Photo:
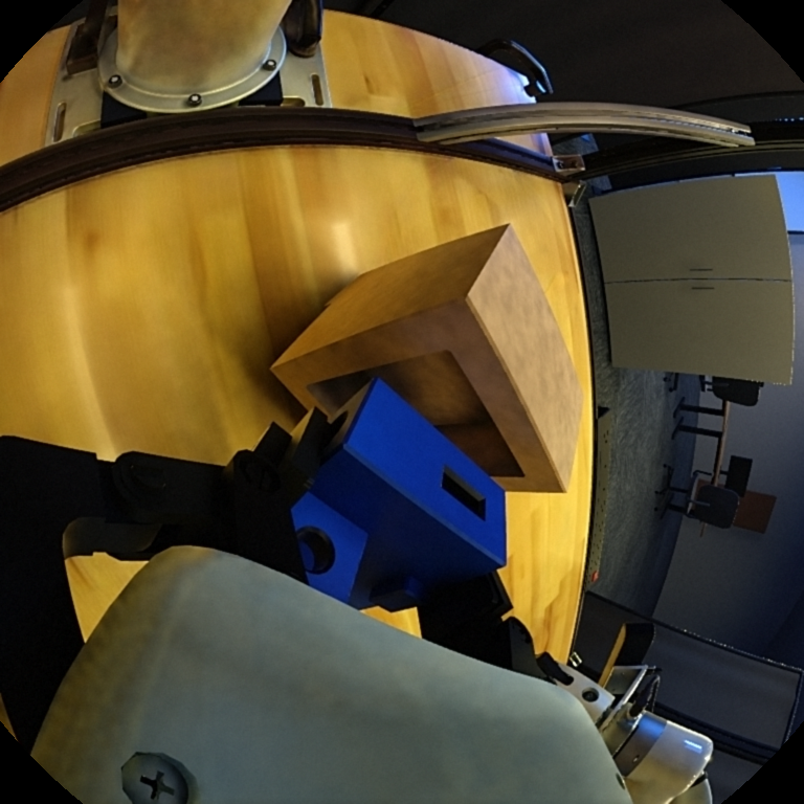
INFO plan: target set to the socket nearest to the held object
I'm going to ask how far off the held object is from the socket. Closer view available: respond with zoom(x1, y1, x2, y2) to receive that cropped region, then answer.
zoom(210, 210, 690, 690)
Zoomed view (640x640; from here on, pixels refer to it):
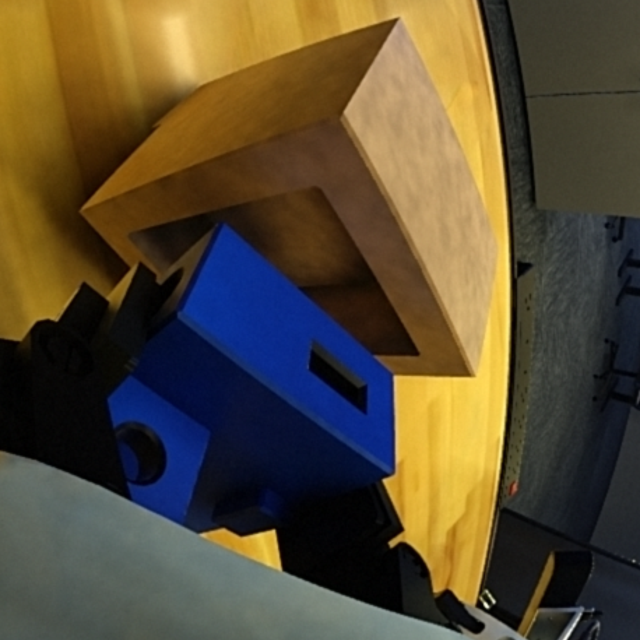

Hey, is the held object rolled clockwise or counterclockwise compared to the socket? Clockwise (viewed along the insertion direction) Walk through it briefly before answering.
Across its leading end, its midline runs from (130, 303) to (291, 425)
Matched to the socket, that would run from (150, 290) to (270, 432)
So it's rolled about 16° counterclockwise
Final answer: Counterclockwise

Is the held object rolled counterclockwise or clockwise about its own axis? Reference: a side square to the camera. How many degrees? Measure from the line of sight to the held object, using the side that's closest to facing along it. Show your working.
Across its leading end, its midline runs from (130, 303) to (291, 425)
Square to the camera, that would run from (115, 334) to (318, 402)
So it's rolled about 28° clockwise
Final answer: Clockwise, 28°

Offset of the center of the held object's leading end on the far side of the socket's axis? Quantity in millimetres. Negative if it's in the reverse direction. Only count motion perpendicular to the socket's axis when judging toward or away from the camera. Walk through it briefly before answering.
Leading end at (216, 370), socket at (262, 292)
Gap along the axis ≈ 29.7 mm
Pushed straight in, it lands at (260, 292)
Its miss has a component of 1.3 px away from the camera
Scale that way ≈ 1.61 px/mm
Offset = 1.3 / 1.61 = 0.8 mm
Final answer: 0.8

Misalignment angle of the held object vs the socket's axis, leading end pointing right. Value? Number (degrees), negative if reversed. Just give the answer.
-8

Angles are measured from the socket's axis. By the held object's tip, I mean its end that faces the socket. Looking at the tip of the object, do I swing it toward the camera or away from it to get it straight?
Toward

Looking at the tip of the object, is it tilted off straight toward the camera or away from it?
Away

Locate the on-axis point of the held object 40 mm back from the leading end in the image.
(176, 492)

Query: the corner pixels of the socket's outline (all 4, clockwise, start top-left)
(124, 234), (318, 184), (421, 356), (232, 349)

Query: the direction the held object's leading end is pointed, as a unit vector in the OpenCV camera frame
[0.18, -0.54, 0.82]

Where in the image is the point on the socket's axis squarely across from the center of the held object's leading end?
(218, 370)

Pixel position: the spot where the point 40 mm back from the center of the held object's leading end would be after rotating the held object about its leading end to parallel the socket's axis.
(146, 493)

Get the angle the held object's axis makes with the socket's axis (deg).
23°
